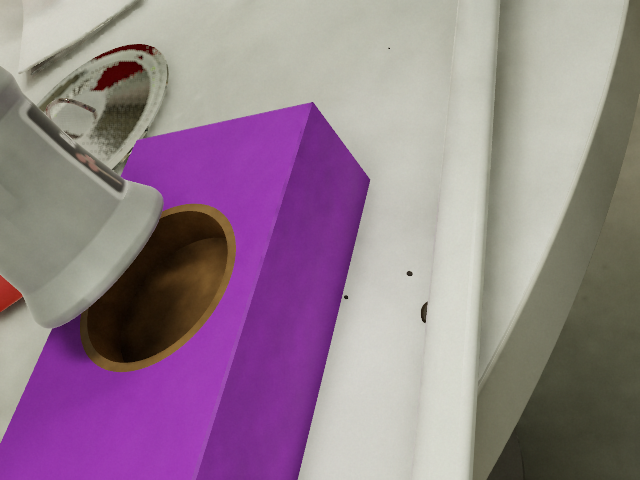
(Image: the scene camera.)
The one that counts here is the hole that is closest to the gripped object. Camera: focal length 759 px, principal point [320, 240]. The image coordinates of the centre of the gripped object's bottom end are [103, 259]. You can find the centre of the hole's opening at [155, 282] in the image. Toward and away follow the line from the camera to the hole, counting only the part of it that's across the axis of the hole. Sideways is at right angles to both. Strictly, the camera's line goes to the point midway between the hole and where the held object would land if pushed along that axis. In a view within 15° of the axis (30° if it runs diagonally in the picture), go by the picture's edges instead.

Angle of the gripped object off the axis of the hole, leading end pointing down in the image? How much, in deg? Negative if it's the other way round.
2
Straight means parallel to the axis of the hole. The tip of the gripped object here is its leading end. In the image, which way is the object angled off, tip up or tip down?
Tip down
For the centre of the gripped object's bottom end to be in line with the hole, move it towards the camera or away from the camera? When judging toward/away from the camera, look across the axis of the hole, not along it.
towards
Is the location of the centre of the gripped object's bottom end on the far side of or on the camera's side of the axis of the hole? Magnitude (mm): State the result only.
7.2 mm to the far side
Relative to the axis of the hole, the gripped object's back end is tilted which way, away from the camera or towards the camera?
away
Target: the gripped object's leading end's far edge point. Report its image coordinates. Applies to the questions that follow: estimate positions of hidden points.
[87, 247]
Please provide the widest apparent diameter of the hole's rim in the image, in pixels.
177
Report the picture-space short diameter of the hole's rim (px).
106
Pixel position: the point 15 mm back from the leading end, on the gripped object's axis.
[57, 221]
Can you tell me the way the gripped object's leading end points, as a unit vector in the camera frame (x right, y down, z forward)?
[0.64, 0.64, 0.43]
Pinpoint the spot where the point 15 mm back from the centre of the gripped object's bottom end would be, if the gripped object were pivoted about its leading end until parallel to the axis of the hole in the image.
[61, 227]
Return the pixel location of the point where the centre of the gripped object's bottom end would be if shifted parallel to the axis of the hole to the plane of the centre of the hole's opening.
[134, 282]
